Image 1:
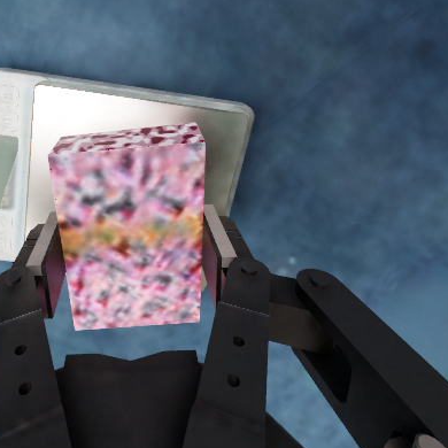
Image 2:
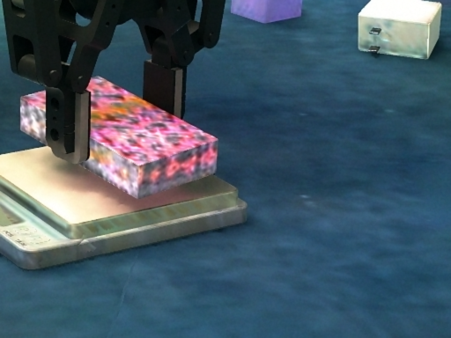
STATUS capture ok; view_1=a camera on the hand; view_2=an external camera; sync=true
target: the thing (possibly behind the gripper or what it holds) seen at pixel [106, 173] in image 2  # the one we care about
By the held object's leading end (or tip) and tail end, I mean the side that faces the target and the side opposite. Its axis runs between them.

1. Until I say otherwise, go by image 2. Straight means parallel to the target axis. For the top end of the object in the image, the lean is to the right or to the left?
right
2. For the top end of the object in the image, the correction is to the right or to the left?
left
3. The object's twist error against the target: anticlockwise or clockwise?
The twist error is anticlockwise.
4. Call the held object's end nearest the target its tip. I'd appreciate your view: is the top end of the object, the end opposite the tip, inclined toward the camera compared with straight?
Yes
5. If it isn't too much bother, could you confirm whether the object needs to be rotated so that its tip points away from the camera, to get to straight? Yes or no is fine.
No
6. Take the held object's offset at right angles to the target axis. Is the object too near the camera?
Yes
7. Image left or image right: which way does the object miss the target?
Image right
